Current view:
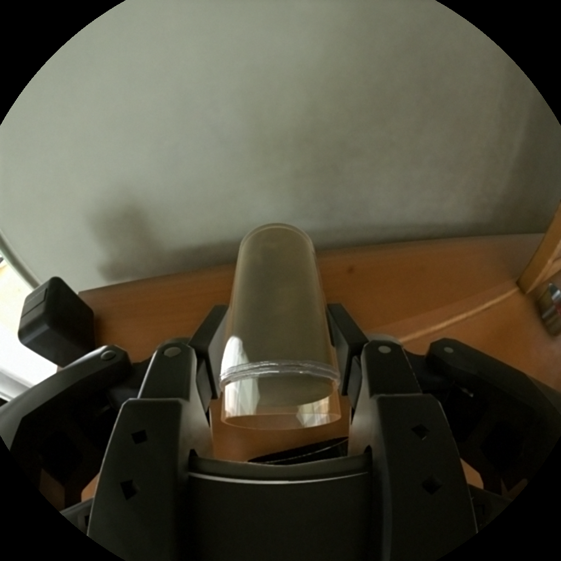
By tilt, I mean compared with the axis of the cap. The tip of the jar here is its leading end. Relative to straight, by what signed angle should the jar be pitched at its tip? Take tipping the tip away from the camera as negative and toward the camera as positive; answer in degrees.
-5.6°

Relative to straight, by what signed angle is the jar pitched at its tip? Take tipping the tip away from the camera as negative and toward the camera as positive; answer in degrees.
+5.6°

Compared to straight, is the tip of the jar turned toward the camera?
Yes

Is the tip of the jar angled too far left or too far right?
Too far left

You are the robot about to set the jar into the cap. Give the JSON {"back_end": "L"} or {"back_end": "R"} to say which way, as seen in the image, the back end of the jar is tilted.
{"back_end": "R"}

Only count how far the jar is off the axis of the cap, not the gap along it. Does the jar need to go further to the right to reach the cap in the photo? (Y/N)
Y

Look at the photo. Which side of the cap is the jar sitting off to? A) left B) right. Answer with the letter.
A

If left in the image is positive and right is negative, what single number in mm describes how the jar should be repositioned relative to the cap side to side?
-3.6 mm

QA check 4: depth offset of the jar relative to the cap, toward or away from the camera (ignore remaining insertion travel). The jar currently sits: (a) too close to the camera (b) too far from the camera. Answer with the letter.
a

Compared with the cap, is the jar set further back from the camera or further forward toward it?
Further forward

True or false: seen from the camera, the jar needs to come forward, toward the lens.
False
